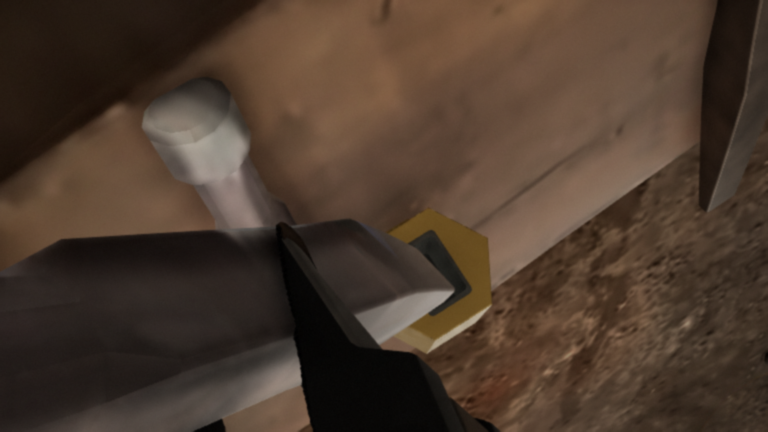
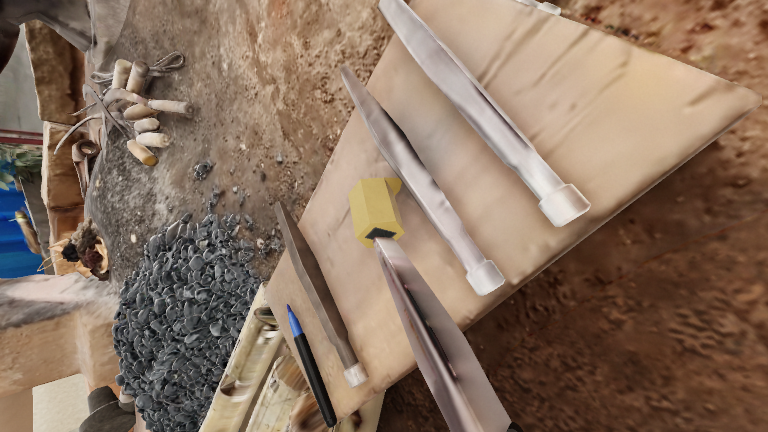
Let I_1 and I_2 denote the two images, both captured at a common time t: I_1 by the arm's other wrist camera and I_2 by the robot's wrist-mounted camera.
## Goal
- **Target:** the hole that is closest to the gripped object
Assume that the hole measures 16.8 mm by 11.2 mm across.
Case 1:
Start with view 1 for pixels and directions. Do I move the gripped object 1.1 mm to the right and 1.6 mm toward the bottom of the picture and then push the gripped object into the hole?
No. That move goes the wrong way. Swing the gripped object's rear end 13 degrees to the right and 12 degrees toward the top of the picture, pivoting on its leading end. Roll it 11 degrees clockwise, as seen from its rear end. Move the gripped object 1.1 mm to the right and 1.6 mm toward the top of the picture. Then guide it straight in.
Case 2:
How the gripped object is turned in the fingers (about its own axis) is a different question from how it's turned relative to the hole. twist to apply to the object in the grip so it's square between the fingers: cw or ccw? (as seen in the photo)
cw
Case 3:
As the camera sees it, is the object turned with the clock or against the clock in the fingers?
against
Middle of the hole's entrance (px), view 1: (431, 272)
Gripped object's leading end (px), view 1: (428, 275)
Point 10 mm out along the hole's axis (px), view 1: (434, 265)
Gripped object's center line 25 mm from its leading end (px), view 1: (410, 279)
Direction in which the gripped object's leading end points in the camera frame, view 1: [0.22, 0.02, 0.98]
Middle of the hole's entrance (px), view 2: (380, 235)
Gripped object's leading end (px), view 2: (382, 239)
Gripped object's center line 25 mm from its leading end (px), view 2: (396, 264)
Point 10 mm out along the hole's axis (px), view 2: (383, 247)
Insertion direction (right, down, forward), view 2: [-0.20, -0.77, 0.60]
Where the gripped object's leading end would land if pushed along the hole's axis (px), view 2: (381, 233)
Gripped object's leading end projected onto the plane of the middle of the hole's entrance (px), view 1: (427, 278)
